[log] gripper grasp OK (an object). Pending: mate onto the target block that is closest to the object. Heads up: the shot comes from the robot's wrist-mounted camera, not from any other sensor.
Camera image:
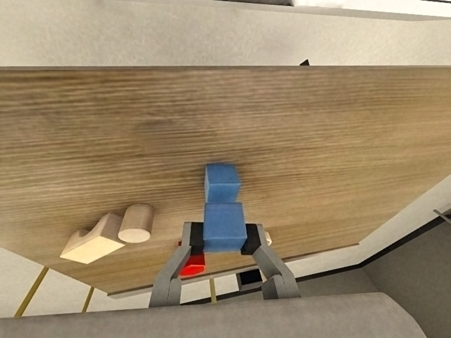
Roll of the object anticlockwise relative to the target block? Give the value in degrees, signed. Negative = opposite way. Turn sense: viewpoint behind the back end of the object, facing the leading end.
4.2
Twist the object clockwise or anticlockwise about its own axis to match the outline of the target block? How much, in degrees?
4.2 deg clockwise
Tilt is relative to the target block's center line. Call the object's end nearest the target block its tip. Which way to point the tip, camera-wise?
Away from the camera.
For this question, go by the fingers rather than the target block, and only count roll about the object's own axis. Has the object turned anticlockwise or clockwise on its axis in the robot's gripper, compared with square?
Anticlockwise
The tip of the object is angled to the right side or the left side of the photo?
It is angled to the right side.
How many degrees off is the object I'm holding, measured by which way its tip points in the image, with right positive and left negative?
7.2°
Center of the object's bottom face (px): (222, 210)
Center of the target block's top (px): (223, 195)
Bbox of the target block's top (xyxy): [206, 184, 241, 206]
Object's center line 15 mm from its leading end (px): (223, 228)
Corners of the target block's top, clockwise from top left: (209, 184), (241, 184), (235, 204), (206, 206)
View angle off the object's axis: 61.1 deg
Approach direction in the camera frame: [-0.18, -0.65, 0.74]
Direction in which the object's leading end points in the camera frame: [-0.06, -0.72, 0.69]
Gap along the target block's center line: 15.2 mm
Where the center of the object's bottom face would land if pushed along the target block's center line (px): (219, 196)
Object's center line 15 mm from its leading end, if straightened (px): (225, 227)
